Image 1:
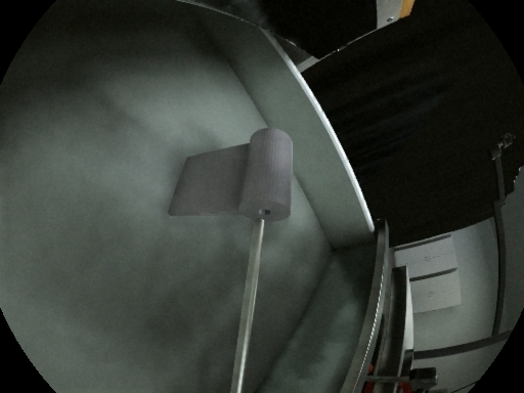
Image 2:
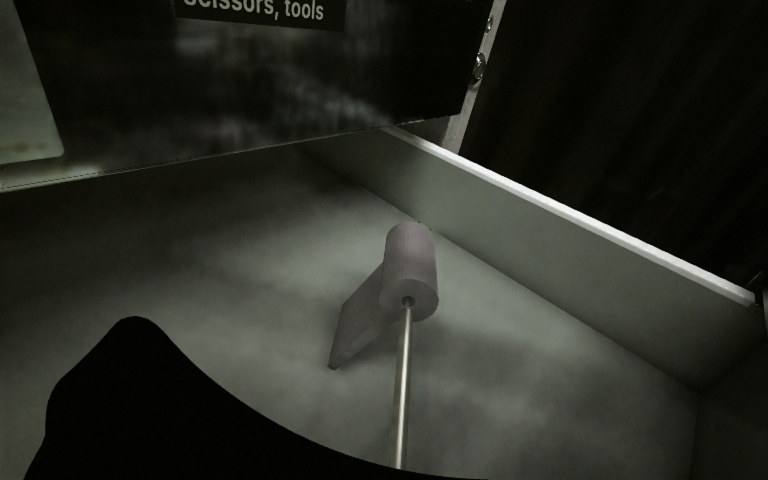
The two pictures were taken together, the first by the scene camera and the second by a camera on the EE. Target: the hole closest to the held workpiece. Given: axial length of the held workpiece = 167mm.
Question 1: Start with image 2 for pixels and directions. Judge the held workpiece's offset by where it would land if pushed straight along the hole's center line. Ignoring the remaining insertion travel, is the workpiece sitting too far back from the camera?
Yes.
